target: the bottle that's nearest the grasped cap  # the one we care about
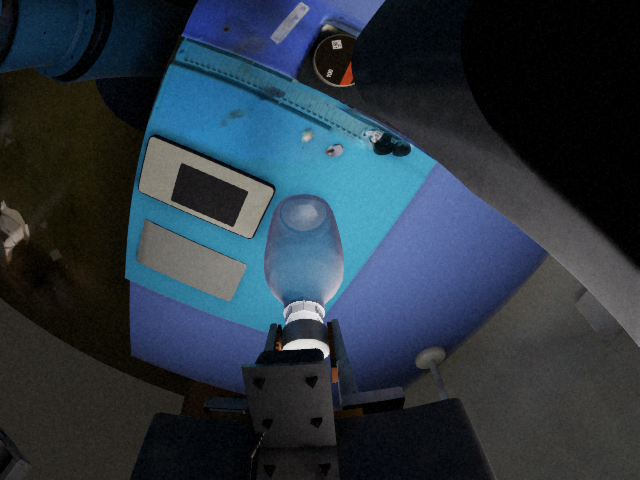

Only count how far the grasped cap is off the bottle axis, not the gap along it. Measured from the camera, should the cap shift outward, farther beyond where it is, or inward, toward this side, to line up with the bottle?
Inward

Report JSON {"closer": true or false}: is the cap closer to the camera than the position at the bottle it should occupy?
{"closer": false}
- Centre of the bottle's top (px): (304, 322)
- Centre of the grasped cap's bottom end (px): (305, 332)
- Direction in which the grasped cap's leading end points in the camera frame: [-0.05, -0.56, 0.82]
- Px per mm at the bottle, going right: 1.5
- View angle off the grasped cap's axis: 53.3 deg
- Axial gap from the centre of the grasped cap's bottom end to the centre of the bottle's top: 5.0 mm
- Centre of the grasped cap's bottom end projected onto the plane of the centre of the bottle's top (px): (305, 326)
